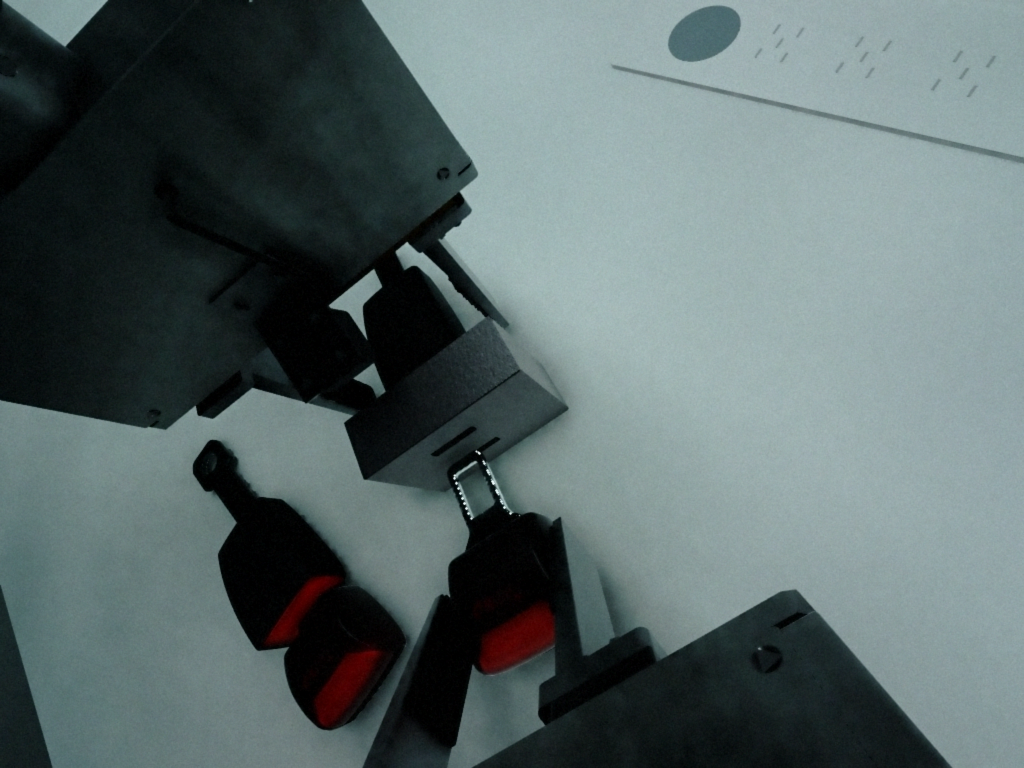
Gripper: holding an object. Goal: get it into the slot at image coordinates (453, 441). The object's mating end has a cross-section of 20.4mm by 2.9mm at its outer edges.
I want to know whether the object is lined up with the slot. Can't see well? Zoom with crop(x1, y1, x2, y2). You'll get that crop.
crop(350, 340, 620, 610)
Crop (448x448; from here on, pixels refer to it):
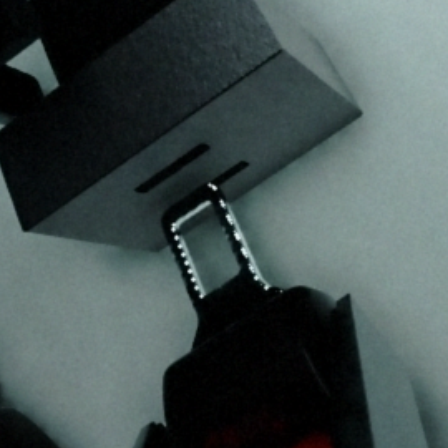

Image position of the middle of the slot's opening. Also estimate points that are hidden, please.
[172, 168]

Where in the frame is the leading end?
[186, 197]

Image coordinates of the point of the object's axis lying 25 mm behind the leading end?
[219, 274]

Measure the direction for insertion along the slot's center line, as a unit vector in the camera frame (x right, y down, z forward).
[-0.44, -0.78, 0.45]

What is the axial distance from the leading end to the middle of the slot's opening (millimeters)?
3.0

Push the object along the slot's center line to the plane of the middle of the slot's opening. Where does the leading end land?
[182, 188]

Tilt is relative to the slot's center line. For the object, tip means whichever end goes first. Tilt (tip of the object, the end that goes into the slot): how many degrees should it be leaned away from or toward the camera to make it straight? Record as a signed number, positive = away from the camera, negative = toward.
-6°

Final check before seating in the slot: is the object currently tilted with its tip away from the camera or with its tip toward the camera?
It is tilted with its tip 6° away from the camera.

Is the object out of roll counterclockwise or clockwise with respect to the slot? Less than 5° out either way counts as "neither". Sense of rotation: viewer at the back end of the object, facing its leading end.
neither

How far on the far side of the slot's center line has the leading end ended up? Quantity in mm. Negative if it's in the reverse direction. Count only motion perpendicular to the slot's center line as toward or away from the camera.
15.8

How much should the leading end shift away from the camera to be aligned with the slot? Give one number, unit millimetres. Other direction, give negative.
-15.8
